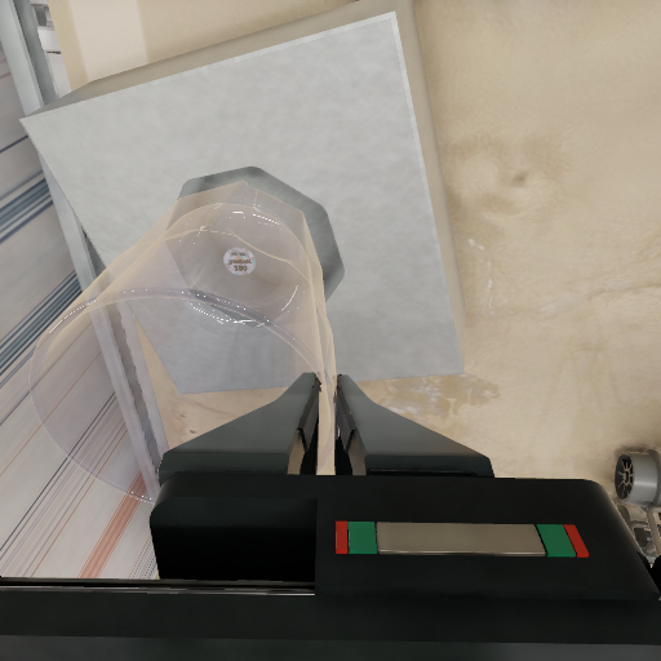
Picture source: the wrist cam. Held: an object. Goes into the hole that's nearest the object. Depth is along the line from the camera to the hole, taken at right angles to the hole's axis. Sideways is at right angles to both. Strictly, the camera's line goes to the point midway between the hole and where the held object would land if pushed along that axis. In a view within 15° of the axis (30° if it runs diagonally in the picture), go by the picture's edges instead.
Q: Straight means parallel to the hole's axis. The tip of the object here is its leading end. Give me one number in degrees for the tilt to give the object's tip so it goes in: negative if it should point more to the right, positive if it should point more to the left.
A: -6.7°
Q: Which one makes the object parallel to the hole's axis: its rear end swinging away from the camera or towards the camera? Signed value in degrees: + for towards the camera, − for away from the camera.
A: -6.9
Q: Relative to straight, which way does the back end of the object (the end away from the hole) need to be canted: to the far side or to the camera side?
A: Far side
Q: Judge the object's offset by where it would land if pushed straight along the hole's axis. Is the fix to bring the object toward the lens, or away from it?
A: Away from the lens, 2.0 mm.
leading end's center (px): (241, 257)
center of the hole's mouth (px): (253, 255)
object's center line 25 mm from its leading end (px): (229, 291)
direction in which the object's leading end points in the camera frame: [0.04, -0.59, 0.80]
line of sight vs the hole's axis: 36.4 degrees
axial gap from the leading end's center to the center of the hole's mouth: 8.2 mm
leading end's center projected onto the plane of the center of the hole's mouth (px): (247, 247)
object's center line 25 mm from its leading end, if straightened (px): (219, 292)
